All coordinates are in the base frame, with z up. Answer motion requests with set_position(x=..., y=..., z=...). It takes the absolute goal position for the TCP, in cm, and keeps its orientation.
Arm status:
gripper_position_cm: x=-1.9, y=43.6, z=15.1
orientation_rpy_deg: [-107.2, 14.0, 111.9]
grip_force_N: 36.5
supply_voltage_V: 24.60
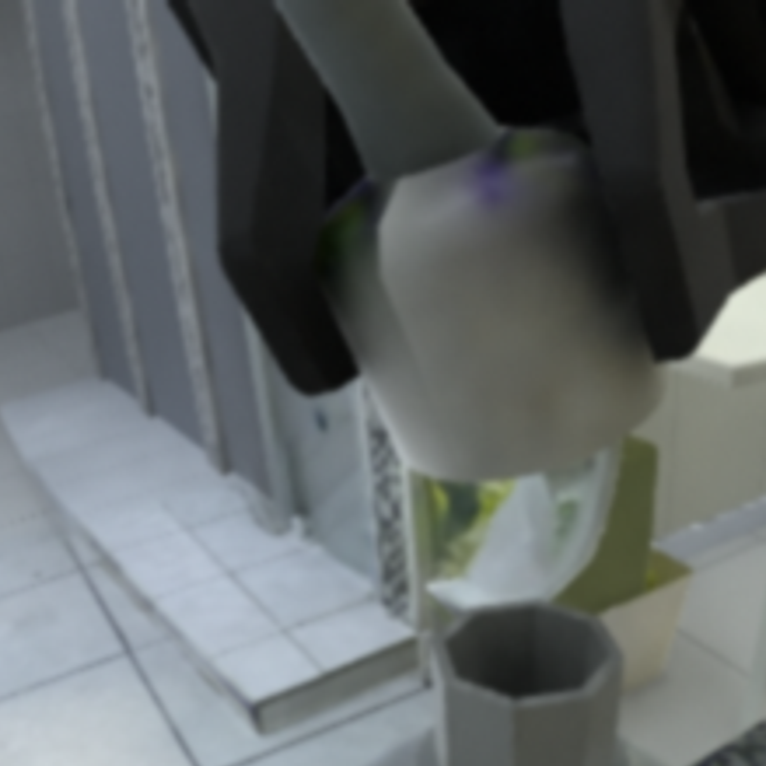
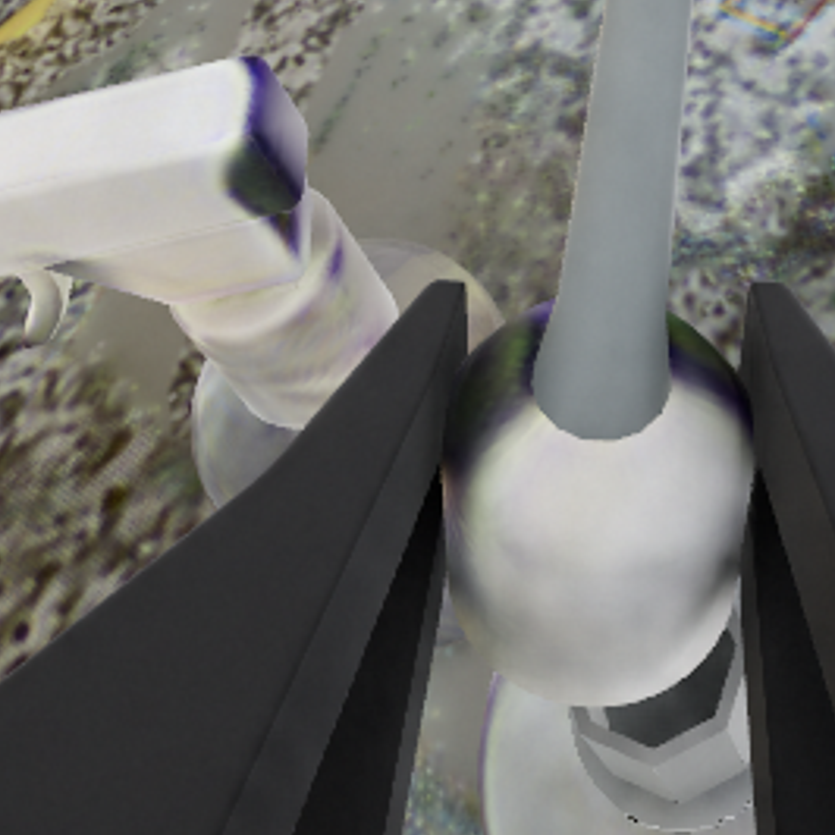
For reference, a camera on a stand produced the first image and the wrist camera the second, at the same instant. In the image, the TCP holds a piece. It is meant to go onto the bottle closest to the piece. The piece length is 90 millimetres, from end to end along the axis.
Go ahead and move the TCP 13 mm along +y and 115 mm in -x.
set_position(x=-13.4, y=44.9, z=15.1)
